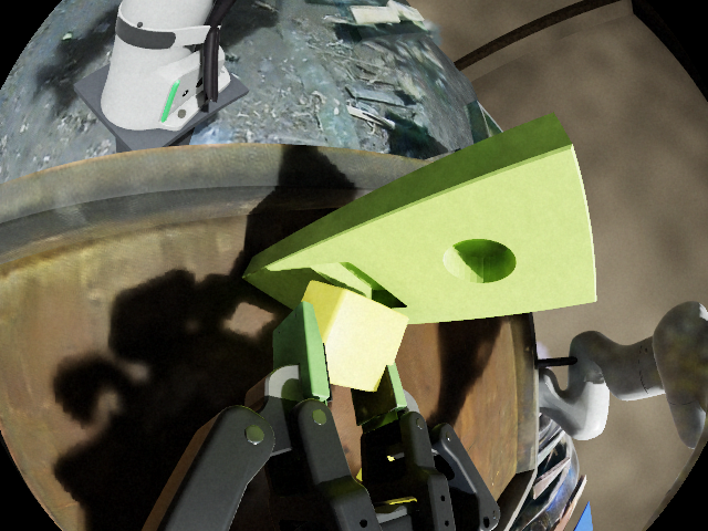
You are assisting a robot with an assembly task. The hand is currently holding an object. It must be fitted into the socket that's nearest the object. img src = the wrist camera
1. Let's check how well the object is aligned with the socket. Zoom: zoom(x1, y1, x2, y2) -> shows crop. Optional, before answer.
zoom(290, 210, 480, 400)
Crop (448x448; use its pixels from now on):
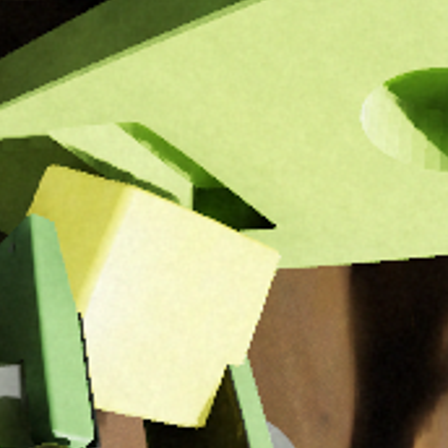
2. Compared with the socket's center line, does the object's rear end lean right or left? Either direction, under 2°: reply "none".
none
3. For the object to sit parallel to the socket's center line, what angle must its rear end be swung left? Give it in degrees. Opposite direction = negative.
-1
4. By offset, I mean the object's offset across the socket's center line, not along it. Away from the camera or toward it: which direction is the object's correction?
Away from the camera.
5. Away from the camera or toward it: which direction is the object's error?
Toward the camera.
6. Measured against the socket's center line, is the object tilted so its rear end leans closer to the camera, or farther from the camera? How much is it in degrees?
17° farther
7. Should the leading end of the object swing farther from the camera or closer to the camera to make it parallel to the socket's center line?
Farther
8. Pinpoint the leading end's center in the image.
(168, 207)
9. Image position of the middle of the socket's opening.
(163, 182)
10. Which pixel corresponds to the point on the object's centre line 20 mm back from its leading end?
(128, 320)
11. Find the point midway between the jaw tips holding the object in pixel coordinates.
(102, 285)
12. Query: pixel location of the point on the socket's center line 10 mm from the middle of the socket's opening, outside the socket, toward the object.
(146, 233)
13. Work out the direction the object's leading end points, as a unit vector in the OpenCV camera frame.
[0.33, -0.92, 0.21]
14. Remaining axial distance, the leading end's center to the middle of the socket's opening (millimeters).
5.2 mm
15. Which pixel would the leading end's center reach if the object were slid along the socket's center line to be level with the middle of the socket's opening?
(176, 181)
